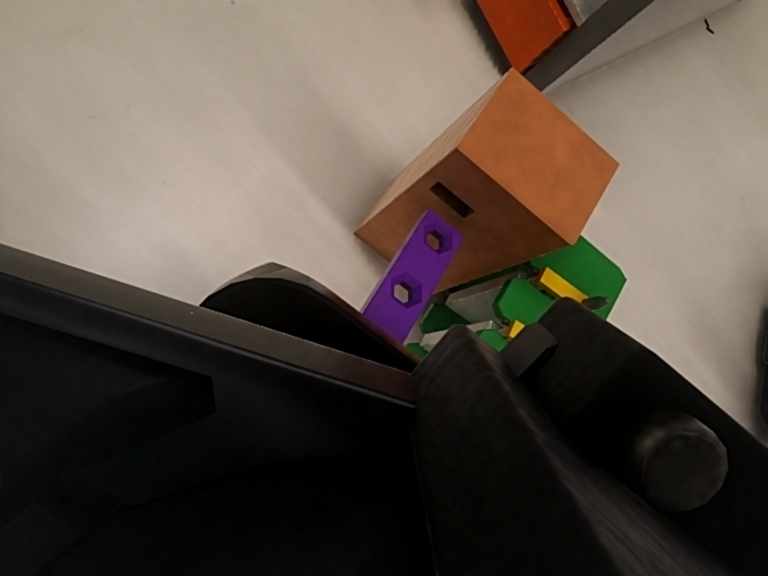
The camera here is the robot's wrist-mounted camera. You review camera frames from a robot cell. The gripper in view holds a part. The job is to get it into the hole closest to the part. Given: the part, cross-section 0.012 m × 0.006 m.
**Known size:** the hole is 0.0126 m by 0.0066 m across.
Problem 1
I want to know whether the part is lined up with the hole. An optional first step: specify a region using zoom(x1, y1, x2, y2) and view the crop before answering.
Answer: zoom(330, 160, 560, 390)
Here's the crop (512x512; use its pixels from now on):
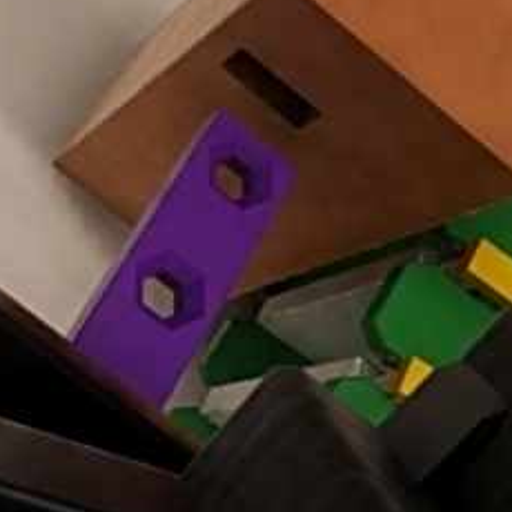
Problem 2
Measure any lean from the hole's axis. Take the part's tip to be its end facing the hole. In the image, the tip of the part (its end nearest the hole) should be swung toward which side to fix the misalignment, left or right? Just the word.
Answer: right
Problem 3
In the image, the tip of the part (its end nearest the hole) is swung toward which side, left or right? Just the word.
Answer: left
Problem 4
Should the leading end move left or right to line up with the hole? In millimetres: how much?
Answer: left, 1.7 mm
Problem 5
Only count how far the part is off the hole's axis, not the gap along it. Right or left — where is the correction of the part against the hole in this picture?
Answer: Left
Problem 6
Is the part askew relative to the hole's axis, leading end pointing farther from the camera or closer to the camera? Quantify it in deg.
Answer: farther, 9.7°
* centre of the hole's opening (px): [270, 89]
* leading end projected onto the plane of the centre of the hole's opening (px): [278, 104]
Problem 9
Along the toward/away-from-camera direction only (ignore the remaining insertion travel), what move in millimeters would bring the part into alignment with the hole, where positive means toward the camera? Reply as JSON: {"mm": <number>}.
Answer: {"mm": 1.9}
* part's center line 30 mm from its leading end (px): [131, 342]
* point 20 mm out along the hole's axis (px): [183, 218]
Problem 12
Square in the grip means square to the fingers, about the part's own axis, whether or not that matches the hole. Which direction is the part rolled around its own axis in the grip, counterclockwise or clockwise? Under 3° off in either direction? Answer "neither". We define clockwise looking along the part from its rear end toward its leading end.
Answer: neither
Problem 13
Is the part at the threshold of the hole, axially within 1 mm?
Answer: no
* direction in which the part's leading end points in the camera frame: [0.47, -0.75, 0.47]
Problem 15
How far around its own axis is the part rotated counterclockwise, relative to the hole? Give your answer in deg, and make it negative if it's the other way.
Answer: 1.3
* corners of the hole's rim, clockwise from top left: [219, 64], [242, 47], [323, 115], [298, 130]
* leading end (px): [248, 148]
